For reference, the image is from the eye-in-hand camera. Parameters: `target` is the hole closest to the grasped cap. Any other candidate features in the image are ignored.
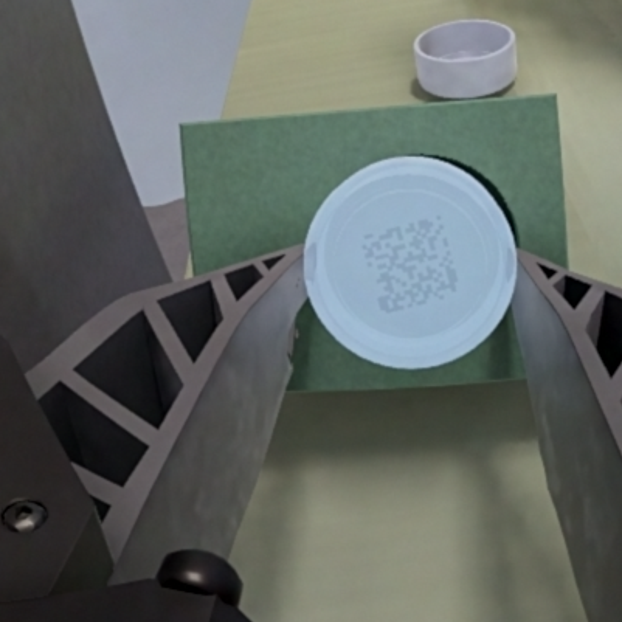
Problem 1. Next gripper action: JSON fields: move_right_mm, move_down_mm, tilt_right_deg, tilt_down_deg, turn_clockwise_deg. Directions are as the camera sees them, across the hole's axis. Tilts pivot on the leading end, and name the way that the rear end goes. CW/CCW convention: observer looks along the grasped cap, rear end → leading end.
{"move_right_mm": 1.8, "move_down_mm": 0.1, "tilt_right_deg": -1, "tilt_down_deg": 0, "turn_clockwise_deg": 0}
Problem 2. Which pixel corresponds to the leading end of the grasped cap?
[411, 254]
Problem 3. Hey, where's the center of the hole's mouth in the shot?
[422, 251]
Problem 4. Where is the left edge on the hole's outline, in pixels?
[326, 250]
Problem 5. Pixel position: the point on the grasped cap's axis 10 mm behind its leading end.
[409, 266]
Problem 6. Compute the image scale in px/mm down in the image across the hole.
5.8
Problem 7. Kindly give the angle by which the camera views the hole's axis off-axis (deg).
10 deg
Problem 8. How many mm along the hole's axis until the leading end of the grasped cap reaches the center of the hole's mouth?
Can't tell exactly from nearly end-on: roughly 0 to 7 mm. A look from the side would settle it.
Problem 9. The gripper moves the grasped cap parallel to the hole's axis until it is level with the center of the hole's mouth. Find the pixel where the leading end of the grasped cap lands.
[412, 251]
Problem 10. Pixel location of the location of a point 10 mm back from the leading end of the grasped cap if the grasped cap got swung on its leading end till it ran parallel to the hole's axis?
[408, 265]
